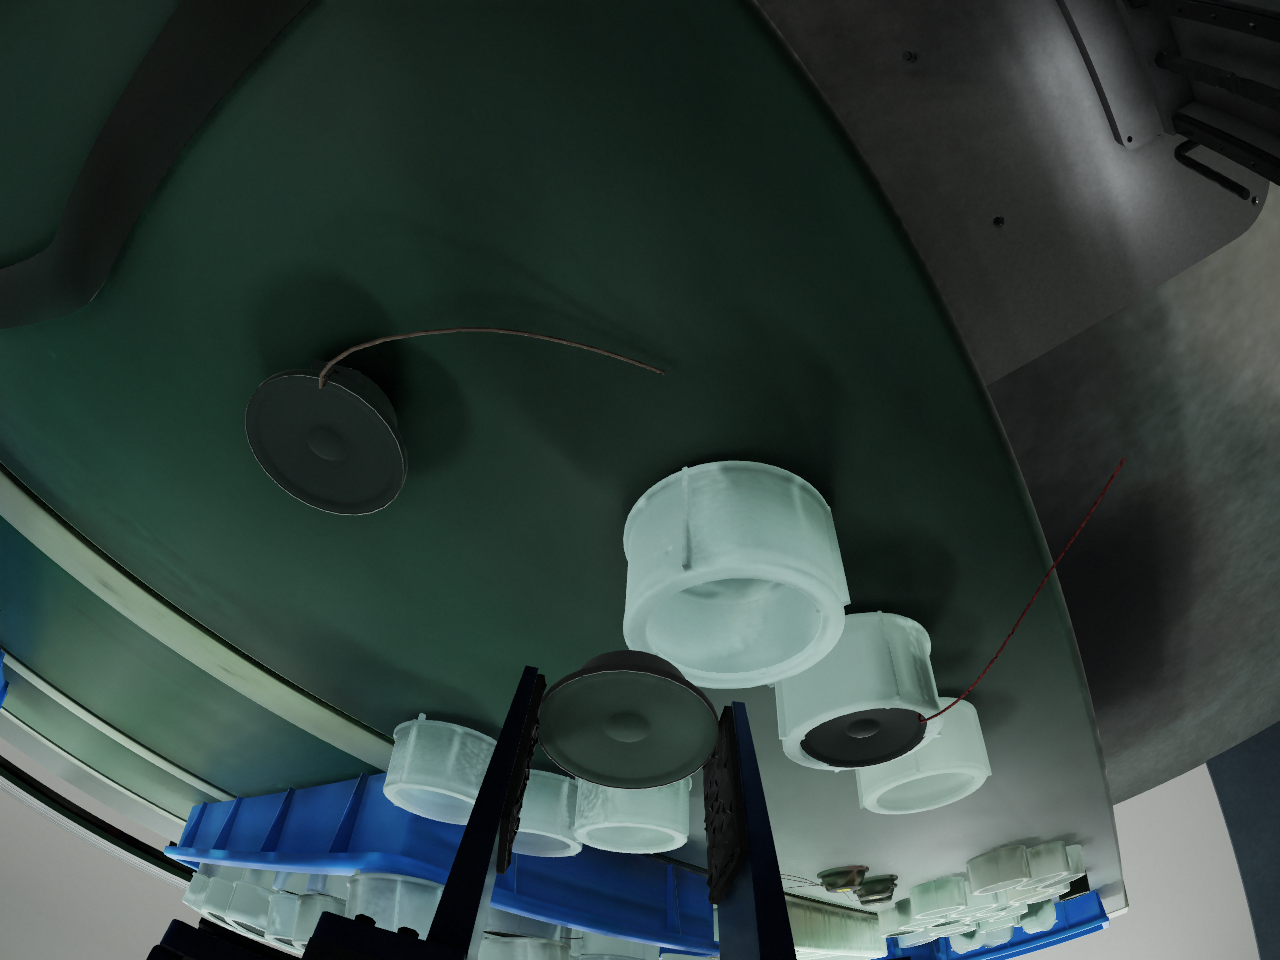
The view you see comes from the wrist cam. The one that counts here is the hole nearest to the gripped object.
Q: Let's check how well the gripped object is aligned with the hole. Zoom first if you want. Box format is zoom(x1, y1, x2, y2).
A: zoom(450, 280, 1040, 870)
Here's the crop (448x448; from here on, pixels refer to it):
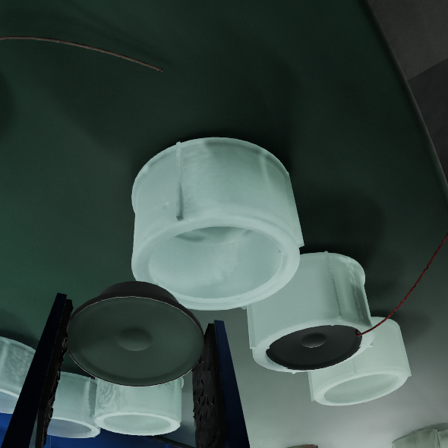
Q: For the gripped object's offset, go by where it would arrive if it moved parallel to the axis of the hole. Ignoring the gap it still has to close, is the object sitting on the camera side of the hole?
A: No
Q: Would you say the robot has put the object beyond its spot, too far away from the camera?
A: Yes
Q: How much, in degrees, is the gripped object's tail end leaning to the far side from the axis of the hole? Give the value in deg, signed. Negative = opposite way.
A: -16
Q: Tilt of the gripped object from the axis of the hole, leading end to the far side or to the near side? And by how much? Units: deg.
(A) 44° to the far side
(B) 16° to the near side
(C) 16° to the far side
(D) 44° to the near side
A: C
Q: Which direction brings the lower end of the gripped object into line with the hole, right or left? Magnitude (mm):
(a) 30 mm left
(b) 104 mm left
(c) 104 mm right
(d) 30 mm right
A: d
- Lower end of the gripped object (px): [137, 309]
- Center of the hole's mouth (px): [216, 269]
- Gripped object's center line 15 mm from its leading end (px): [134, 337]
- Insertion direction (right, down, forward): [0.05, -0.67, 0.74]
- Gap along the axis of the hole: 6 mm
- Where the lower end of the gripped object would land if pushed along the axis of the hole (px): [138, 296]
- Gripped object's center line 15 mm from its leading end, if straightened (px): [134, 343]
